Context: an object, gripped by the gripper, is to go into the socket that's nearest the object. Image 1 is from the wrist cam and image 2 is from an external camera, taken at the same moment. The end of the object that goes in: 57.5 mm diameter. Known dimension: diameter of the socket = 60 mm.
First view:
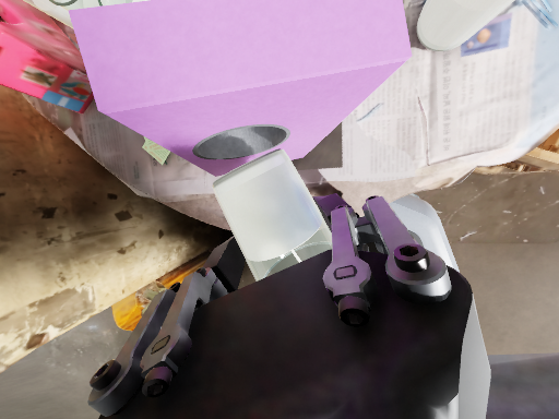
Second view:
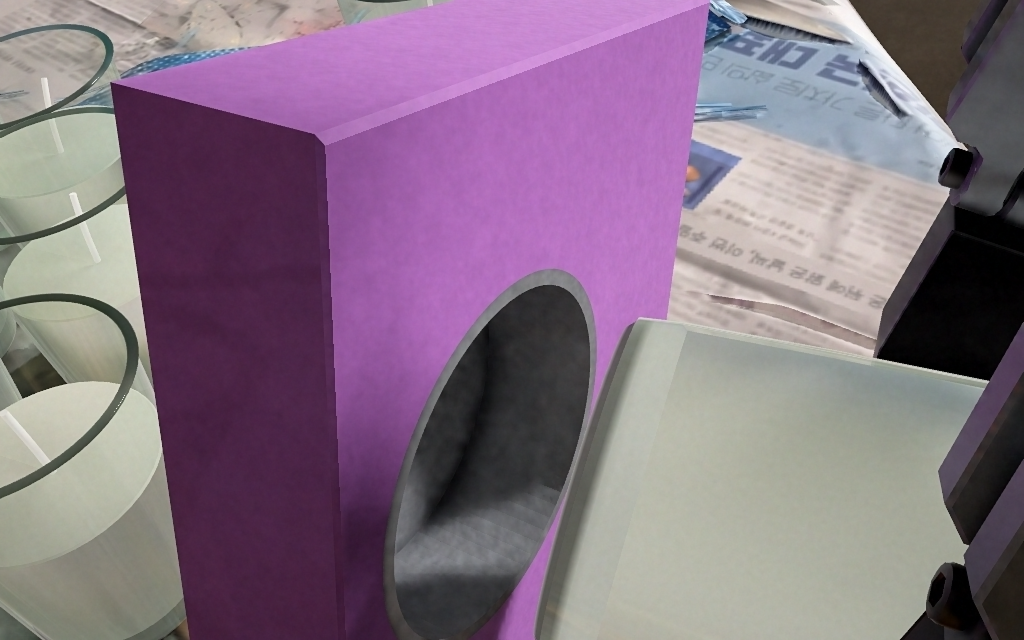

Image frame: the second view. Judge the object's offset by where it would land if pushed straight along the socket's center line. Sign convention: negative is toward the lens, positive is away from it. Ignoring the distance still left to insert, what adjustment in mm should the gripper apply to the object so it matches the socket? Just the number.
3.0
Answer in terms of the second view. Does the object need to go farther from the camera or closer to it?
Farther from the camera, by 3.0 mm.
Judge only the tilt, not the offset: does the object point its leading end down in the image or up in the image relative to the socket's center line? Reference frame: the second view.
down
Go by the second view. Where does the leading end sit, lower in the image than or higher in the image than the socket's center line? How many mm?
higher, 2.1 mm
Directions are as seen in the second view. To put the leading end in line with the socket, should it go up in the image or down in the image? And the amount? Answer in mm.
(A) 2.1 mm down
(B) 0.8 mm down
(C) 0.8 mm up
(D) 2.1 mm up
A
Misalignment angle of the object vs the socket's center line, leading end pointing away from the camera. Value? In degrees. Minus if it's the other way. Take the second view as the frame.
-15
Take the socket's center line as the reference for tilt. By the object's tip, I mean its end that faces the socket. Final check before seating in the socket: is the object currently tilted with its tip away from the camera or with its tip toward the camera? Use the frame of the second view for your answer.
It is tilted with its tip 15° toward the camera.
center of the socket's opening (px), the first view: [243, 145]
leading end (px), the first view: [247, 166]
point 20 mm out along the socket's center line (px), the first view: [250, 174]
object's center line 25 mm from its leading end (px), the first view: [264, 199]
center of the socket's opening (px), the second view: [505, 462]
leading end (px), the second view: [583, 479]
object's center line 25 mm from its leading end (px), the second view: [743, 529]
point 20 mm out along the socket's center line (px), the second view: [616, 506]
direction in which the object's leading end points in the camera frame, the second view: [-0.94, -0.27, 0.18]
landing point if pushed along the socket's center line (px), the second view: [503, 447]
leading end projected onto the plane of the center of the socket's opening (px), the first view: [241, 144]
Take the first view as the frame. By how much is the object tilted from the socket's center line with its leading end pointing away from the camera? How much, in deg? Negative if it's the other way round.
-7
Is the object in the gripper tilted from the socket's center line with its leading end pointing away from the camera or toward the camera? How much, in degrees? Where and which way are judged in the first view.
toward, 7 degrees
